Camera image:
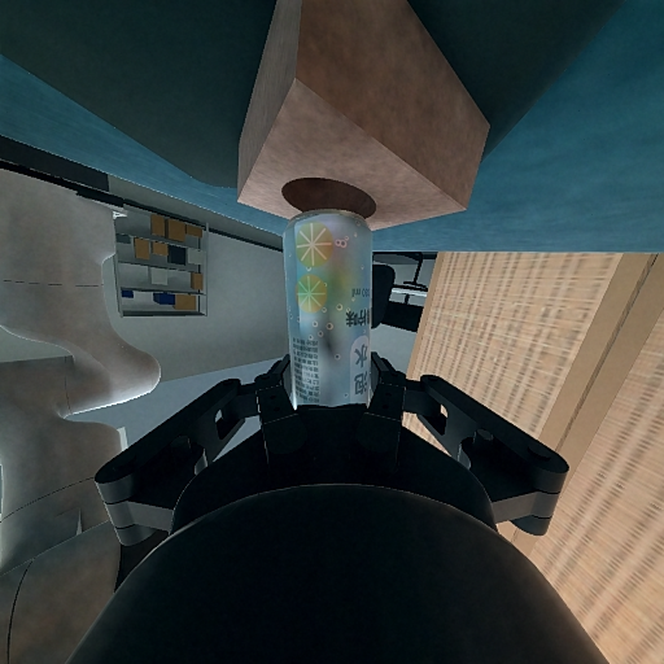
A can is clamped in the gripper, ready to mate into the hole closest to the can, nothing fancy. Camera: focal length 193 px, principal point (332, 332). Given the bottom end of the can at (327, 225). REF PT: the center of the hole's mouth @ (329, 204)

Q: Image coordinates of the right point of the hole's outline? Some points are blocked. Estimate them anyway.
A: (375, 213)

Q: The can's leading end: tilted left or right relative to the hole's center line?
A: Left

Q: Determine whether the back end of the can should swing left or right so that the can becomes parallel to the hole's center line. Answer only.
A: Left

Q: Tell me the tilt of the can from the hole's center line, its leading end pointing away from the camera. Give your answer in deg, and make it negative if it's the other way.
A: 3

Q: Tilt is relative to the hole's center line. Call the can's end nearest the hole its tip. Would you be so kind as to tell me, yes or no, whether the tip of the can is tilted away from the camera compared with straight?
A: Yes

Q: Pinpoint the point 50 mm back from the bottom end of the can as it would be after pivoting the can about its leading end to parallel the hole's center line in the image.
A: (316, 305)

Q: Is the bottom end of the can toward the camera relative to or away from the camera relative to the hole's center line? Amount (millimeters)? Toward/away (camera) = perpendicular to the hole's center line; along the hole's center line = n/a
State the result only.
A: Toward, 0.2 mm

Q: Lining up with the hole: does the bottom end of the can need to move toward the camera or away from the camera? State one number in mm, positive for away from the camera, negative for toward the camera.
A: 0.2

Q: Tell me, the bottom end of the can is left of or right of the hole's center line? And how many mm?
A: Right, 0.4 mm

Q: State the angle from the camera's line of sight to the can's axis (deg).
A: 72 degrees

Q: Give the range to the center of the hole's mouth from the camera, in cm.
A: 14.1 cm

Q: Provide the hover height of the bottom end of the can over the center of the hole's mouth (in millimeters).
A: 11.7 mm

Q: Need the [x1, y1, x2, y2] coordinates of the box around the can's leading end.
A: [287, 208, 366, 236]

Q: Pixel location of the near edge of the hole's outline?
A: (332, 179)

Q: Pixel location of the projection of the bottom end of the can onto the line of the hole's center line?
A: (326, 225)

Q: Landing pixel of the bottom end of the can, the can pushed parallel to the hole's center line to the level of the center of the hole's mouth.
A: (330, 204)

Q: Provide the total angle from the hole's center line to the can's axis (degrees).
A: 10 degrees
